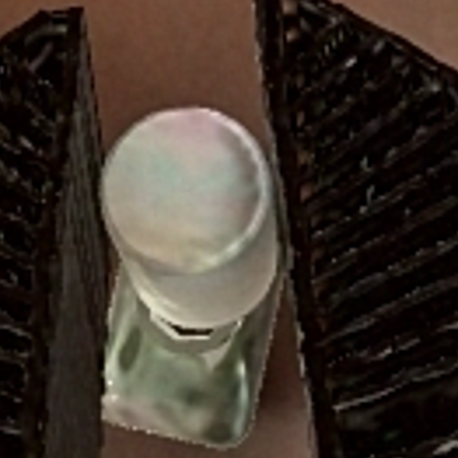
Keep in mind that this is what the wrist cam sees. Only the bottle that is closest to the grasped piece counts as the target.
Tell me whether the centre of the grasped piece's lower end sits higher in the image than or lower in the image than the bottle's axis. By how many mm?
higher, 4.9 mm

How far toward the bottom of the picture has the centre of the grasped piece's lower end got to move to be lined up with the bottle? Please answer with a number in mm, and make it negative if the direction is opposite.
4.9

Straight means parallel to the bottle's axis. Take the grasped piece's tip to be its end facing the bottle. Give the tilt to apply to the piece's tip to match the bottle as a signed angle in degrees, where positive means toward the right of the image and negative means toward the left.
-2°

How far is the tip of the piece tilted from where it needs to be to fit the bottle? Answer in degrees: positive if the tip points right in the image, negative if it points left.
+2°

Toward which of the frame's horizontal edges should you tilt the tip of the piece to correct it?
Toward the top edge

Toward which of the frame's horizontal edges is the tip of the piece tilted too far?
Toward the bottom edge

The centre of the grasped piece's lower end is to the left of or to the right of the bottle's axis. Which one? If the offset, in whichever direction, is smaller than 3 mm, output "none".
none

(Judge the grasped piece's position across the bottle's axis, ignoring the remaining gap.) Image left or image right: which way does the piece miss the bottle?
Image right
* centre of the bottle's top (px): (188, 300)
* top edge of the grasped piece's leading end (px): (202, 182)
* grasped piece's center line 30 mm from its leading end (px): (184, 187)
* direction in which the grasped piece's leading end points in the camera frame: [0.10, 0.27, 0.96]
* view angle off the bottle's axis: 1°
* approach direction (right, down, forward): [0.06, 0.10, 0.99]

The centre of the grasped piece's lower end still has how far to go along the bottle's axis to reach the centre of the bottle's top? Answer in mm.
Unclear from nearly end-on: about 0 to 16 mm. A look from the side would help.
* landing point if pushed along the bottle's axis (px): (202, 256)
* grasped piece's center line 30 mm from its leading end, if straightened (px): (197, 242)
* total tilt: 10°
